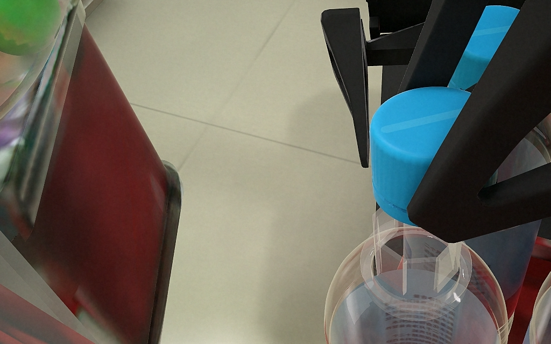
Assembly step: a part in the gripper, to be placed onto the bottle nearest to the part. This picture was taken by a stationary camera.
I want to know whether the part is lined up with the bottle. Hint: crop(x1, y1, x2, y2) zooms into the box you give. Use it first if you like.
crop(310, 100, 530, 320)
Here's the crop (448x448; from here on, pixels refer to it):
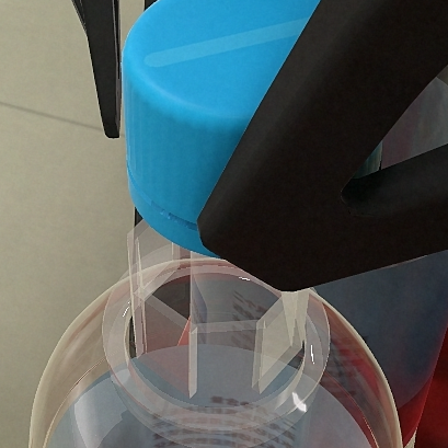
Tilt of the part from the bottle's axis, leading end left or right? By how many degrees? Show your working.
Leading end at [251, 174]
20 mm back along its center line: [251, 41]
If it were straight, that would be at [258, 63]
The difference has a component of 7.5 px left
At about 9.3 px/mm, that's 7.5 / 9.3 = 0.8 mm
Its tail end leans asin(0.8 / 20) = 2° that way, so its leading end points right
Answer: 2 degrees right
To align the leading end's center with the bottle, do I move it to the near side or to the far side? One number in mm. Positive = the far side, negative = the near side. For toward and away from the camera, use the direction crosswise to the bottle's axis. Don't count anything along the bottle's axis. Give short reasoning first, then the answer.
Leading end at [251, 174], bottle at [216, 256]
Gap along the axis ≈ 16.6 mm
Pushed straight on, it lands at [246, 251]
Its miss has a component of 6.9 px to the far side
Scale that way ≈ 6.32 px/mm
Offset = 6.9 / 6.32 = 1.1 mm
Answer: -1.1
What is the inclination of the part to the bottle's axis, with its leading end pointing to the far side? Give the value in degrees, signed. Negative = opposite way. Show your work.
If it were straight, the part would be seen about 38° from end-on
It's seen about 48° from end-on
Its tail end leans 48 - 38 = 10° to the far side, so its leading end points to the near side
Answer: -10
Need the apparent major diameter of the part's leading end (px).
251
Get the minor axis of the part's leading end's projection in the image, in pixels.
163
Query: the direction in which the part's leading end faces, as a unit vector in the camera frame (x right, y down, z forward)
[0.15, 0.76, 0.63]
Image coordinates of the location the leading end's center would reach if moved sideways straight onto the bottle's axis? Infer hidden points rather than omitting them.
[218, 180]
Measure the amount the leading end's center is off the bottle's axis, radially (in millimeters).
4.0
